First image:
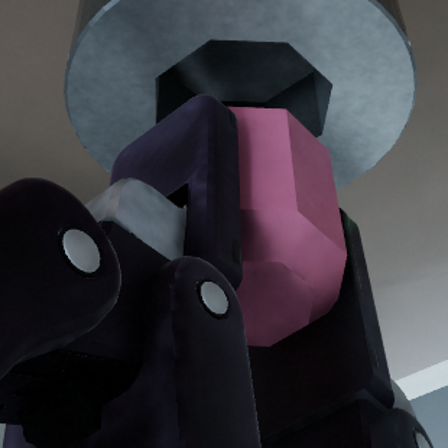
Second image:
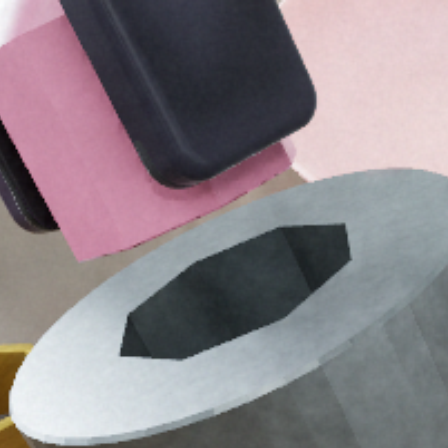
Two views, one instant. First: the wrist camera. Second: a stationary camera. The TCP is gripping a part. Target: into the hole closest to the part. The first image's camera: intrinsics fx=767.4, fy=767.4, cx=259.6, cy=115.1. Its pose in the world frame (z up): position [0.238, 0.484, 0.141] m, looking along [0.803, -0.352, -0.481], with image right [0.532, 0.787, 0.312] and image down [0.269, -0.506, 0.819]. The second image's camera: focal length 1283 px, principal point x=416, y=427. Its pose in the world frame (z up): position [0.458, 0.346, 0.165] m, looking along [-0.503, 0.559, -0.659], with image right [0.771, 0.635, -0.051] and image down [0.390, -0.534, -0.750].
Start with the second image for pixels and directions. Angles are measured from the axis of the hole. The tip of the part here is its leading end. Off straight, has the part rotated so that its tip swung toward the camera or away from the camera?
Toward the camera

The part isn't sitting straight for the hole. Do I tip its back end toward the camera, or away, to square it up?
Toward

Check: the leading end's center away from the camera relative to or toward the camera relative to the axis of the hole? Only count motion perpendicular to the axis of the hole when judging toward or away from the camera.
toward

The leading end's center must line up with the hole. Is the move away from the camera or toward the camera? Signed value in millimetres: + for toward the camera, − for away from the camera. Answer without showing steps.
-3
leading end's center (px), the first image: x=245, y=172
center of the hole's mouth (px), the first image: x=242, y=107
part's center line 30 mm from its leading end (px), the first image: x=249, y=305
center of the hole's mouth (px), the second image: x=234, y=288
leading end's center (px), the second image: x=191, y=207
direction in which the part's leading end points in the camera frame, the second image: [0.40, 0.86, 0.32]
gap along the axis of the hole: 13 mm
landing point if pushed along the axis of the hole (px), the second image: x=237, y=296
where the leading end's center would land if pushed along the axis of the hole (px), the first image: x=243, y=119

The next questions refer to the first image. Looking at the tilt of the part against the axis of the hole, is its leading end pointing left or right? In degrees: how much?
0 degrees

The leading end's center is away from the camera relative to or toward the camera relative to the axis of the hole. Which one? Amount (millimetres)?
away, 3 mm
